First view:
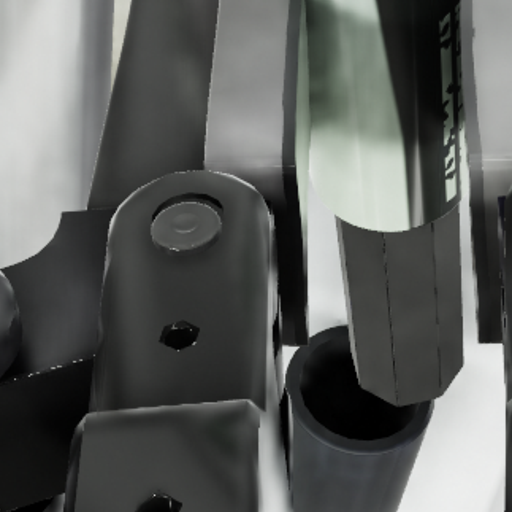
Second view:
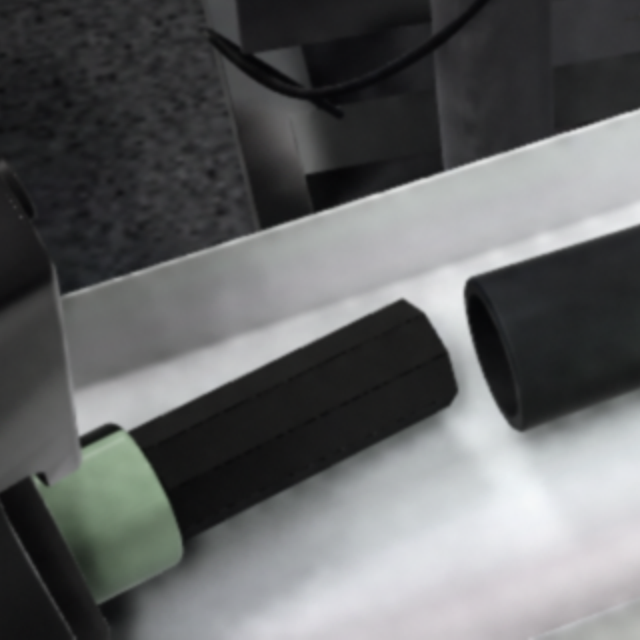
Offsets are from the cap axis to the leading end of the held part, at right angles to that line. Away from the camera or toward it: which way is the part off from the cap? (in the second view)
away
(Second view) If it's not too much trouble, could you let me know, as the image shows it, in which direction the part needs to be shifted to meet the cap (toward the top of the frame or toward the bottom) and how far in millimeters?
Toward the bottom of the frame, 3 mm
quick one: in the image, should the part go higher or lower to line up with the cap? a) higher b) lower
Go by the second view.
b
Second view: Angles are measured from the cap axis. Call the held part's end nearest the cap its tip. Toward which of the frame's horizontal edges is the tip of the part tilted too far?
Toward the top edge
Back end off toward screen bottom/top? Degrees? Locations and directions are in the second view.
Toward screen bottom, 7.5°
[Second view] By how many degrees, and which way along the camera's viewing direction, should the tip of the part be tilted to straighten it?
9.1° toward the camera
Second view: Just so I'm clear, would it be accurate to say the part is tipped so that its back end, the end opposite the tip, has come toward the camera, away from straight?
Yes
